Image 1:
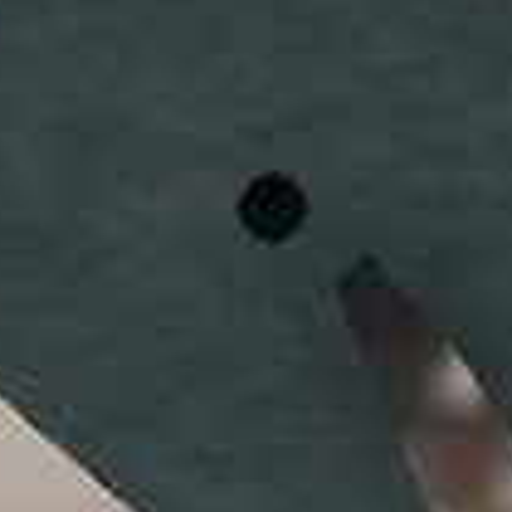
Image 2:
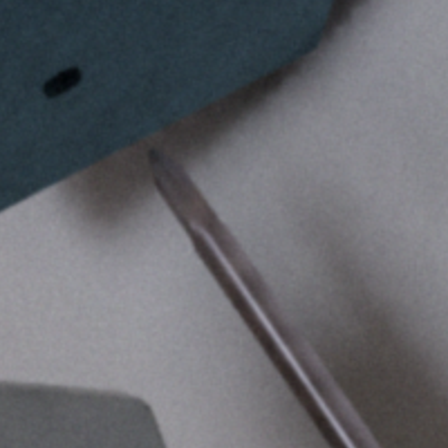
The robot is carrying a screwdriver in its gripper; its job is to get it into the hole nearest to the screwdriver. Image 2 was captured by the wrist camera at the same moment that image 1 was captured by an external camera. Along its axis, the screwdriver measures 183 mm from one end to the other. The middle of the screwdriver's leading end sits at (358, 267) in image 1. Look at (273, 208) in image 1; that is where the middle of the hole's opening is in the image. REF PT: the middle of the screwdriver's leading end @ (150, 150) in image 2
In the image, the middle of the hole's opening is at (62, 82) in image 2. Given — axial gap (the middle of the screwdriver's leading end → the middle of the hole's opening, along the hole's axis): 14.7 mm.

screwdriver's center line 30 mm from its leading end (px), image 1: (462, 456)
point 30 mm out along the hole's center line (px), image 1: (314, 347)
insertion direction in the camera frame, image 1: [-0.18, -0.49, 0.85]
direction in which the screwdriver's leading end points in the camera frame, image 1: [-0.19, -0.47, 0.86]
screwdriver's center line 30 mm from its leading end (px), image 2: (285, 344)
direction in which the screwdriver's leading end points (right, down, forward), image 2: [-0.58, -0.81, 0.10]
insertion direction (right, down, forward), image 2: [-0.57, -0.82, 0.07]
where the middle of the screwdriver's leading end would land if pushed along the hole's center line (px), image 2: (85, 56)
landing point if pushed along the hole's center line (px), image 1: (331, 211)
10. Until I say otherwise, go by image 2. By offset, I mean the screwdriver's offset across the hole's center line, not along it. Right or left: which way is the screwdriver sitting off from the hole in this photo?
right
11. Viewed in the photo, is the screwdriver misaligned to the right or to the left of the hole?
Right
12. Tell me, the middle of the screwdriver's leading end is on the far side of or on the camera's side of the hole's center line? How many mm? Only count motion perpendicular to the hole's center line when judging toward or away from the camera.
camera's side, 2.7 mm
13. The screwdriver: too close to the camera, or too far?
Too close
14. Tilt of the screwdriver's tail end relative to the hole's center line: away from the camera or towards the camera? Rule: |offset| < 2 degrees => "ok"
ok
